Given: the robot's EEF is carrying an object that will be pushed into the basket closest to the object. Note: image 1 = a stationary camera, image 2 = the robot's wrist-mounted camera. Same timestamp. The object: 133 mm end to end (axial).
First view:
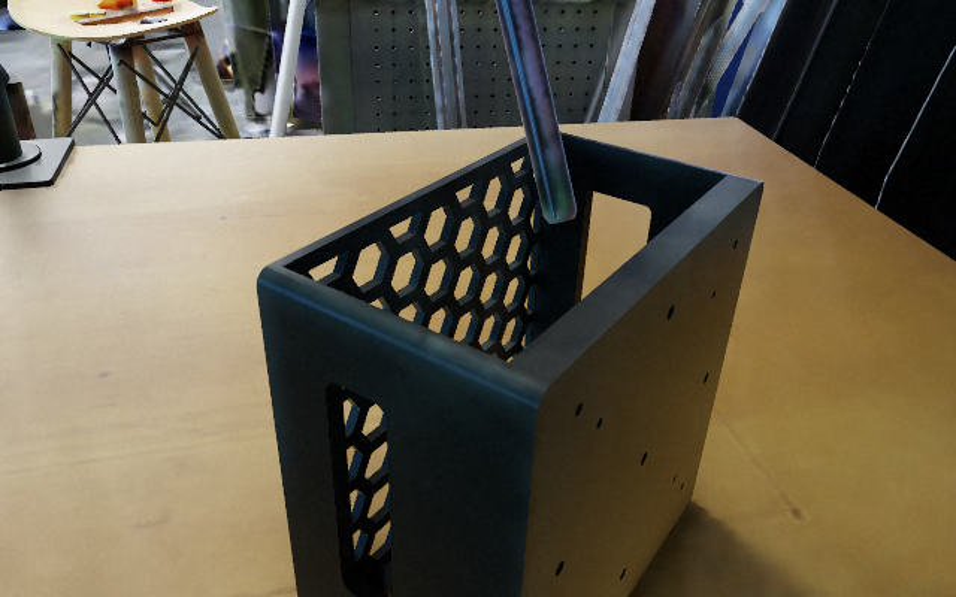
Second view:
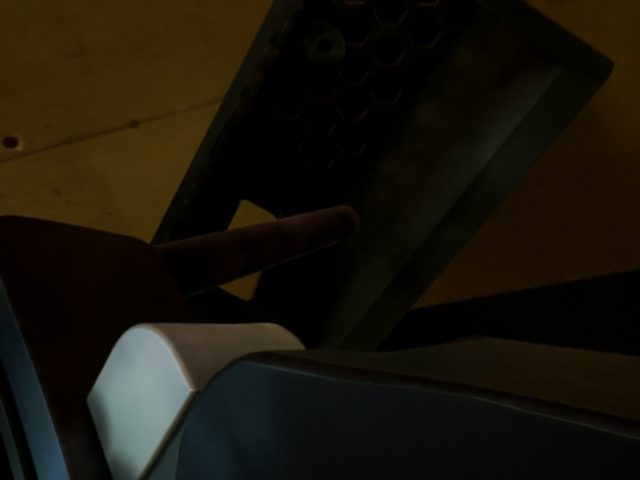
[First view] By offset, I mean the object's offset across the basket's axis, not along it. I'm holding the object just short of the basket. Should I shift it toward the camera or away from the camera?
I should shift it away from the camera.
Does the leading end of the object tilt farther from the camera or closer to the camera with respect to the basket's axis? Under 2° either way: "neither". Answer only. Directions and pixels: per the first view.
Closer
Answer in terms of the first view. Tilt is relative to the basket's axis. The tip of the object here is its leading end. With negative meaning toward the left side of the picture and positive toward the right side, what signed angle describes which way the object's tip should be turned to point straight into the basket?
-17°
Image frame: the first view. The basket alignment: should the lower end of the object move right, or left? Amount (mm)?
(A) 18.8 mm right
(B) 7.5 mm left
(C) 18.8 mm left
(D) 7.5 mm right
B
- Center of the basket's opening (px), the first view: [534, 215]
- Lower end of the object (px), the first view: [561, 221]
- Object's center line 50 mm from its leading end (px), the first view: [519, 28]
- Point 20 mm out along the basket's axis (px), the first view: [539, 144]
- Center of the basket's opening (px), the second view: [321, 193]
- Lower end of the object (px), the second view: [346, 221]
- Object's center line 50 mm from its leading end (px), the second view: [263, 246]
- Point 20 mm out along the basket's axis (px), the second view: [313, 229]
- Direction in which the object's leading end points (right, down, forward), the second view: [0.38, -0.13, 0.92]
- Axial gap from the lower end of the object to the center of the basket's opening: 2.1 mm
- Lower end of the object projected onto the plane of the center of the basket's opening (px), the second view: [347, 218]
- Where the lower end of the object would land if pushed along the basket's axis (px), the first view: [561, 228]
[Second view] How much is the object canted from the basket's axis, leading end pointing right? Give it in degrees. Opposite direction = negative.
20
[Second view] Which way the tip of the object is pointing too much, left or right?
It points too much to the right.
